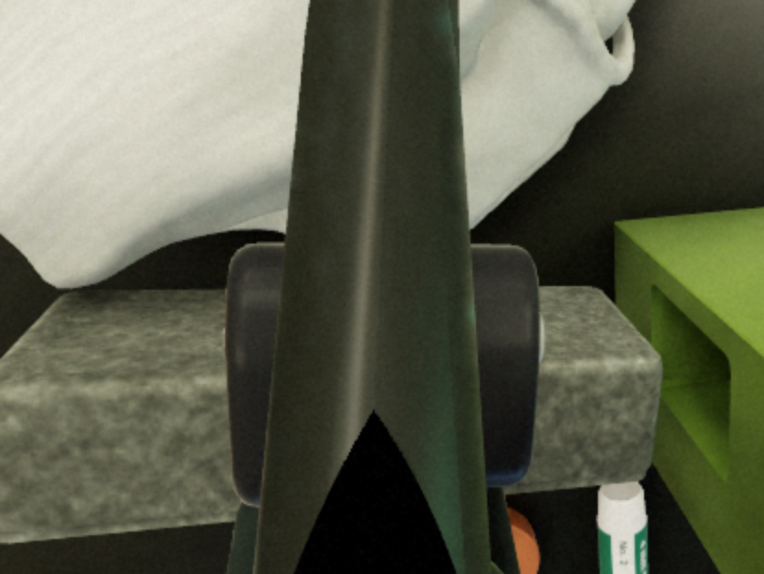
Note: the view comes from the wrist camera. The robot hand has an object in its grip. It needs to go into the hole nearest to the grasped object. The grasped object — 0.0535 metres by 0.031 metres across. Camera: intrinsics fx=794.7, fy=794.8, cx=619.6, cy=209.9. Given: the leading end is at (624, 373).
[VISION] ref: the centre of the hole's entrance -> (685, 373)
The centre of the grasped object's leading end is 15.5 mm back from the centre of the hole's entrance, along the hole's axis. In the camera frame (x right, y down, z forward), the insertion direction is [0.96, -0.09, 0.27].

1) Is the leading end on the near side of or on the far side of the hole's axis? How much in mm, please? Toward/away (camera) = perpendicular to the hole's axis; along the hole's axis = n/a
Far side, 2.2 mm
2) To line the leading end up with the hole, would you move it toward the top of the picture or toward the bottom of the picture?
Down
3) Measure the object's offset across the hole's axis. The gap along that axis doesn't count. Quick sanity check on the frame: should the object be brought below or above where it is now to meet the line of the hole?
Below
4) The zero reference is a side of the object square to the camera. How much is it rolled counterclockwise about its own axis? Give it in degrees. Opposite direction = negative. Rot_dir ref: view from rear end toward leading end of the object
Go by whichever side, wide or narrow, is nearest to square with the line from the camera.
-26
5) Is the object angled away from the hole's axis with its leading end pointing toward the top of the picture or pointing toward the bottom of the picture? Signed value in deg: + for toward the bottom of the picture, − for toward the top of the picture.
5
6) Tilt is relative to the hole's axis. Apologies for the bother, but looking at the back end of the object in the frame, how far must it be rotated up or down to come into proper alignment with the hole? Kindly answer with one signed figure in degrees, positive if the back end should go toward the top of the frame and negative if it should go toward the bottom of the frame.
-5°
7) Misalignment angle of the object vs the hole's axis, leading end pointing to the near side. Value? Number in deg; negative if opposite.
-5
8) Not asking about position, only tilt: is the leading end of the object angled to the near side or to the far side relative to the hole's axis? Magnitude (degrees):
Far side, 5 degrees
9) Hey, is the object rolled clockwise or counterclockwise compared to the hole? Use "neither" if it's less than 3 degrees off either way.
neither
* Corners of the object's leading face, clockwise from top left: (601, 286), (668, 359), (653, 479), (591, 383)
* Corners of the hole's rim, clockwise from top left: (651, 281), (730, 359), (728, 487), (651, 384)
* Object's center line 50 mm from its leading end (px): (425, 383)
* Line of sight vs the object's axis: 70 degrees
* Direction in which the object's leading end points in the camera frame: [0.94, 0.02, 0.34]
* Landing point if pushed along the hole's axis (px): (681, 364)
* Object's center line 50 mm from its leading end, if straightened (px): (424, 403)
